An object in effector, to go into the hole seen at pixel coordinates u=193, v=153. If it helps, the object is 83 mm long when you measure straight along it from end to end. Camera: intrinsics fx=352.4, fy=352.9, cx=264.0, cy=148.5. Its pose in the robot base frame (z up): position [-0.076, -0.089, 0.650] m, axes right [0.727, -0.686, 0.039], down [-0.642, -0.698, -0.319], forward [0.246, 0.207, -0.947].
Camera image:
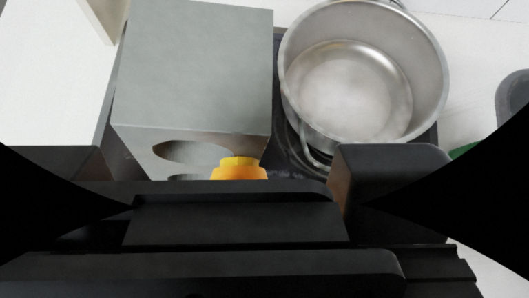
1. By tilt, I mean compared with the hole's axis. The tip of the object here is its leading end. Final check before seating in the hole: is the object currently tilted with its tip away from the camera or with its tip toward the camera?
It is tilted with its tip 5° toward the camera.

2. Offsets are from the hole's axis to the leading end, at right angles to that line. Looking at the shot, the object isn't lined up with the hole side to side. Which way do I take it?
Left

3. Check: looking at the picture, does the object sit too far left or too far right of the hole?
Too far right

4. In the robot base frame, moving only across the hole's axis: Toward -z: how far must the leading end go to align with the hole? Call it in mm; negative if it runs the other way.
-2

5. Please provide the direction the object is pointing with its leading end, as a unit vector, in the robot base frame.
[0.69, 0.72, 0.09]

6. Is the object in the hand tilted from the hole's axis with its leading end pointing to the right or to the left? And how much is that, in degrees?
Left, 2°

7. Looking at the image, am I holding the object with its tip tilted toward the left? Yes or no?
Yes

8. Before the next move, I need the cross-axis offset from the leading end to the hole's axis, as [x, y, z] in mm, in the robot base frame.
[-15.6, 15.4, 2.2]

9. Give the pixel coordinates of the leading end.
[239, 160]

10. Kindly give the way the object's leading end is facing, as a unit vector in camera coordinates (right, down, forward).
[0.00, -0.97, 0.24]

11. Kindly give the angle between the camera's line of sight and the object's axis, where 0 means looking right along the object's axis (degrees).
78°

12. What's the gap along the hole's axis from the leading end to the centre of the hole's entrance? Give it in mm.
2 mm

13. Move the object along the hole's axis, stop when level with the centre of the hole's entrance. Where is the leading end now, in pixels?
[239, 156]

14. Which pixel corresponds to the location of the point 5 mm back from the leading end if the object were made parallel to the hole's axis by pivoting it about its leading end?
[238, 170]
